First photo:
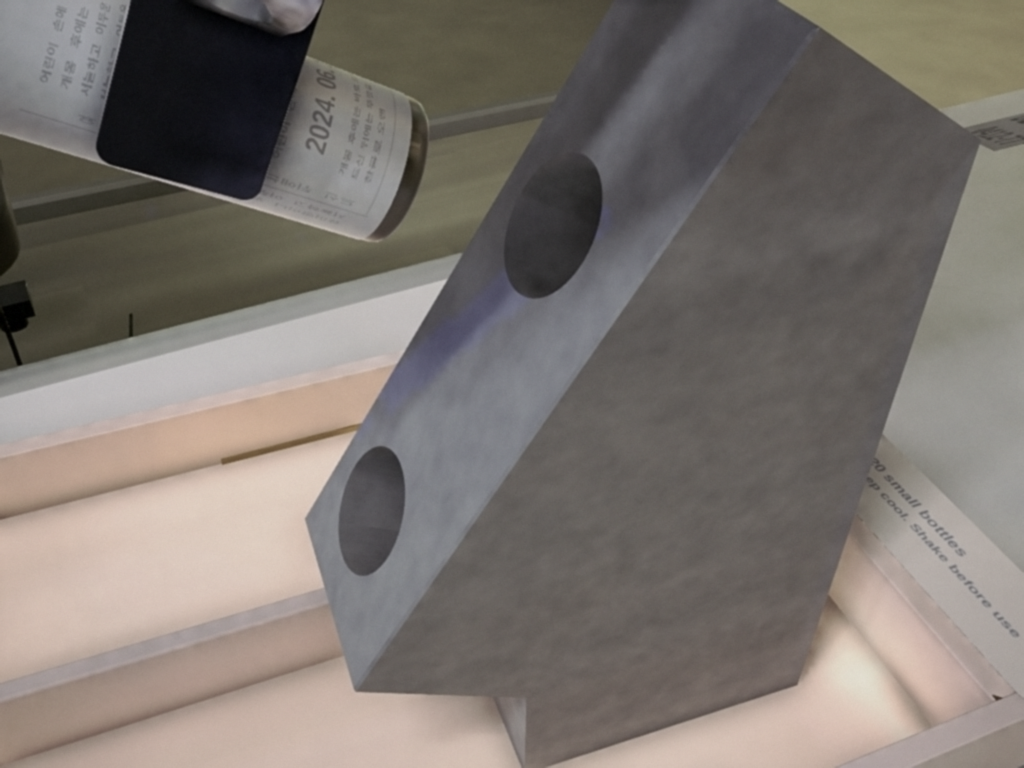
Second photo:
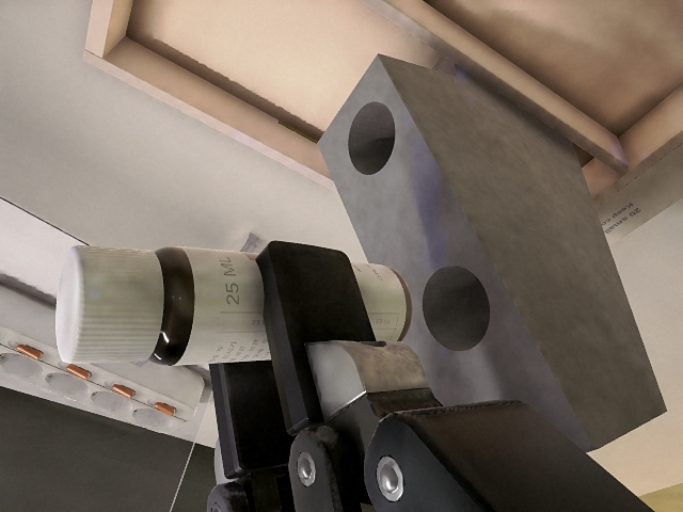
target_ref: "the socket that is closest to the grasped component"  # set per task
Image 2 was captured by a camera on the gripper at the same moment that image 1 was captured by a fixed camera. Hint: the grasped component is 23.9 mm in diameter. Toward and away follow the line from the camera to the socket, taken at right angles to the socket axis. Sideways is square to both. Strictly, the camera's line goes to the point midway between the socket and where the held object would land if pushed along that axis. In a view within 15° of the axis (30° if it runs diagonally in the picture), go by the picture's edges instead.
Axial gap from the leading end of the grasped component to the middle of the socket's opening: 29.6 mm
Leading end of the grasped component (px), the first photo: [399, 173]
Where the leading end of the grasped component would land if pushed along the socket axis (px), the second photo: [454, 300]
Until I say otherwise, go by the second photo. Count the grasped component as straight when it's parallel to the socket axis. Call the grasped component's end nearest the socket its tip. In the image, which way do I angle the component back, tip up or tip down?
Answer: Tip up
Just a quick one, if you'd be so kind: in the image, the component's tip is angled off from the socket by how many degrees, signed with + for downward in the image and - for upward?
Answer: +5.5°
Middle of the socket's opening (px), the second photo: [453, 308]
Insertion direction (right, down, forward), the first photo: [0.79, 0.21, 0.58]
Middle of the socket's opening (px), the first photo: [550, 225]
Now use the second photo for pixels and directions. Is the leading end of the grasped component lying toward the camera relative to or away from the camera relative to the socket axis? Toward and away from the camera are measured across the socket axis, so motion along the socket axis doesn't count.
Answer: Toward
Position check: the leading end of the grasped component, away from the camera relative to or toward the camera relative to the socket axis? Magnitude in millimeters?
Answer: Toward, 0.8 mm
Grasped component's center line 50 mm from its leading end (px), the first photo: [65, 59]
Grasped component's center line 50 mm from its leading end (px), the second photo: [213, 306]
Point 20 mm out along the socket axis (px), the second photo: [408, 314]
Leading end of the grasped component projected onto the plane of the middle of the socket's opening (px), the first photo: [541, 229]
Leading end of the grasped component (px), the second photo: [384, 308]
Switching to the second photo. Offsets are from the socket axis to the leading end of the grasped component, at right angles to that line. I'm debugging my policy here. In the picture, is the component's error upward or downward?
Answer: Upward
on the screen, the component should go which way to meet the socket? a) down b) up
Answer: a
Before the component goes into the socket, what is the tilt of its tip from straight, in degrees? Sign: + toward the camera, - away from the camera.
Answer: -2.4°
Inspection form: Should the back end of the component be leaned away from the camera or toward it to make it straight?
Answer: The back end should be leaned 2.4° away from the camera.
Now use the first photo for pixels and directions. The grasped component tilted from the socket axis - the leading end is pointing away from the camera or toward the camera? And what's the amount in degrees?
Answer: Toward, 5.4 deg
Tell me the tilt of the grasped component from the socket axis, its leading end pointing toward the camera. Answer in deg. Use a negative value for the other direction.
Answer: +5.4
